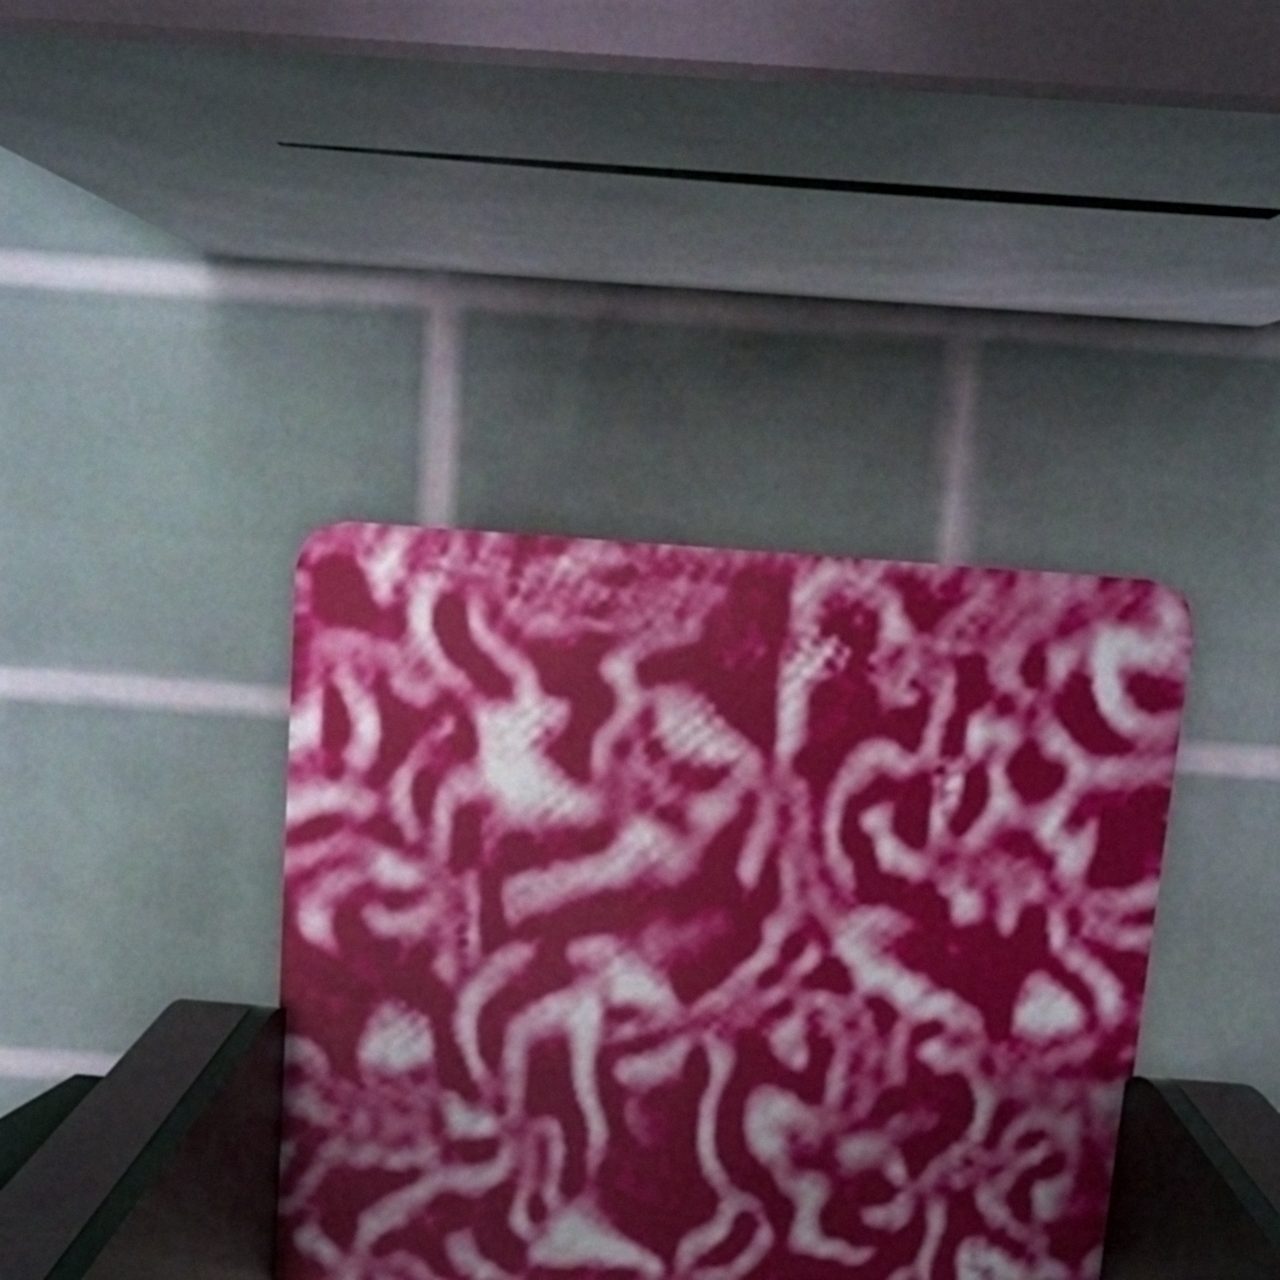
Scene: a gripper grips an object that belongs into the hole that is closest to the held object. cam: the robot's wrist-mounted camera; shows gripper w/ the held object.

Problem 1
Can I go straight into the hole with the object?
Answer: No. Shift the object 2 mm closer to the camera. Then push it straight in.

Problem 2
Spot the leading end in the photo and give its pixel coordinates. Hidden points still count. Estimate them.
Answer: (745, 549)

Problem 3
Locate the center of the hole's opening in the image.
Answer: (778, 182)

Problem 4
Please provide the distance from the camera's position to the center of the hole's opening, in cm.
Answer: 6.9 cm

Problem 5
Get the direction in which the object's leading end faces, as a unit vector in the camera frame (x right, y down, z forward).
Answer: [0.07, -0.99, -0.11]

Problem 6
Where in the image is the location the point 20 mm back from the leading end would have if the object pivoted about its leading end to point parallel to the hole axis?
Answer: (719, 855)

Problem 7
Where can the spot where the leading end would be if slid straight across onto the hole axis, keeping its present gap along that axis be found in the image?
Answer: (748, 550)

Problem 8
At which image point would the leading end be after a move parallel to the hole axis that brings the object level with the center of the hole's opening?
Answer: (774, 190)
